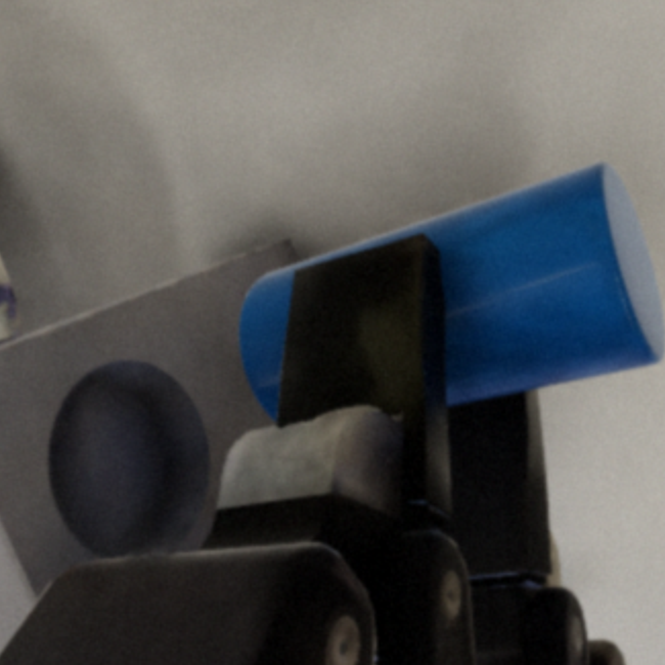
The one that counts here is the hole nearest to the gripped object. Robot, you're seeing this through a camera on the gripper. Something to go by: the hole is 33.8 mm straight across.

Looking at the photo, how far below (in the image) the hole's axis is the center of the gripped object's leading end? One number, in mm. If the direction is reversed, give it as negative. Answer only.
-11.5

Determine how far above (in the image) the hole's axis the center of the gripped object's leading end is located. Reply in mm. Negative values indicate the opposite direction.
11.5

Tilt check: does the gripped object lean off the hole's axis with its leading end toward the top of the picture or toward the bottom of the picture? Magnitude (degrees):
0.3 degrees down

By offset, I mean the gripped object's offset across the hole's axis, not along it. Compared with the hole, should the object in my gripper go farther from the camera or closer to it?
It should go closer to the camera.

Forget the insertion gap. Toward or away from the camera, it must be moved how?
Toward the camera

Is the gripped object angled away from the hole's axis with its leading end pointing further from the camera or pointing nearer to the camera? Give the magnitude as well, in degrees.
1.3 degrees further

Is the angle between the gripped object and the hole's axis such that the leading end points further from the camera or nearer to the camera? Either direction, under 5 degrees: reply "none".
none

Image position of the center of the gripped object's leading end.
x=294, y=352

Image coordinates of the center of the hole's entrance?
x=138, y=458

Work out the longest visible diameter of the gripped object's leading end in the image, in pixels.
167

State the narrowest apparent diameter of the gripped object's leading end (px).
100

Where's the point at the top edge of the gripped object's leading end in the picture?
x=276, y=272

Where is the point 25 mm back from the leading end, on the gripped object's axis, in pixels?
x=418, y=318

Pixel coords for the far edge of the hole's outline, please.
x=207, y=438

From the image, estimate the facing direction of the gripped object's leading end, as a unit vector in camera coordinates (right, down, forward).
[-0.86, 0.25, 0.44]

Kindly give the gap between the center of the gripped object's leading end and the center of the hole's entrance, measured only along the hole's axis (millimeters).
24.7

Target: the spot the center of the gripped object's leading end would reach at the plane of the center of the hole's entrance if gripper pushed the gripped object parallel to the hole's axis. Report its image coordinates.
x=189, y=379
